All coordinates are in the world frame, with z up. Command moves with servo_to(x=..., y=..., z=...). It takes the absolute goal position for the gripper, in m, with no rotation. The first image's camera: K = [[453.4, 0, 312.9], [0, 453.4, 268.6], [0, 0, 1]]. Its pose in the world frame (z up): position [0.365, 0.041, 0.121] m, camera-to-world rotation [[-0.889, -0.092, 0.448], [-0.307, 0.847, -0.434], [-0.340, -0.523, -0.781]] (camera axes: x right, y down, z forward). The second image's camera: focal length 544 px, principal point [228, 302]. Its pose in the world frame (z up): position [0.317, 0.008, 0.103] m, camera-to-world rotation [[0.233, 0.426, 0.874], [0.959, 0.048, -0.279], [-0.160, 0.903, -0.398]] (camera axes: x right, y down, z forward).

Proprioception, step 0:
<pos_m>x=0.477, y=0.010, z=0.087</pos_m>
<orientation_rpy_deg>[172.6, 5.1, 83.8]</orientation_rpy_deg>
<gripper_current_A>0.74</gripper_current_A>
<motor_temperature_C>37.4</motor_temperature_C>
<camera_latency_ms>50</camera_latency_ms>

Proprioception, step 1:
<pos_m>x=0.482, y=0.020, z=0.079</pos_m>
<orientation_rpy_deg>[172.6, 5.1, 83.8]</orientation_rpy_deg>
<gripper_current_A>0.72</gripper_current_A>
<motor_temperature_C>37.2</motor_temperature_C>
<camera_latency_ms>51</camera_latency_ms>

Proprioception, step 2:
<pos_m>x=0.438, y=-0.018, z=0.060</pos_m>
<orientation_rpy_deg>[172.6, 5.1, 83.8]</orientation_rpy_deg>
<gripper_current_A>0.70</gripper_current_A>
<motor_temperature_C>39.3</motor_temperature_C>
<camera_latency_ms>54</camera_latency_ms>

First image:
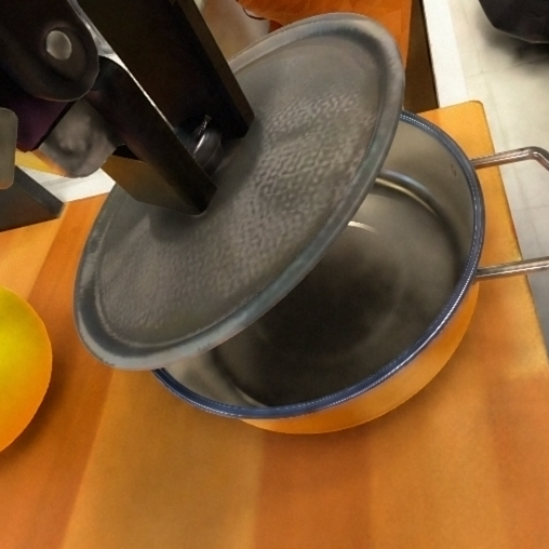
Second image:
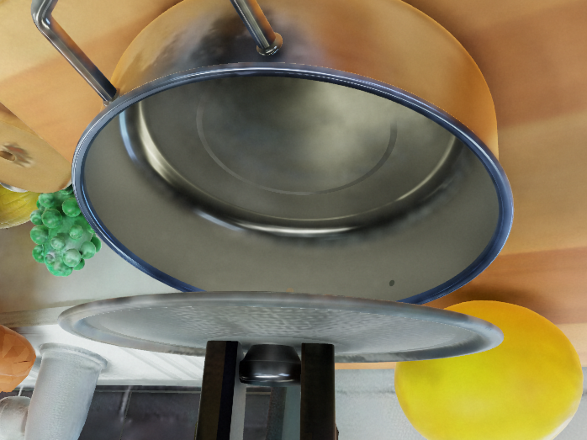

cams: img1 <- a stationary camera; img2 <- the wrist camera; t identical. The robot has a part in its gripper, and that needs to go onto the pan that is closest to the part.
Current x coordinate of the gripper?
0.438
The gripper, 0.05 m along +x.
servo_to(x=0.488, y=-0.018, z=0.060)
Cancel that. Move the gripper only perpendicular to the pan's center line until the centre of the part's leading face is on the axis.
servo_to(x=0.428, y=-0.017, z=0.060)
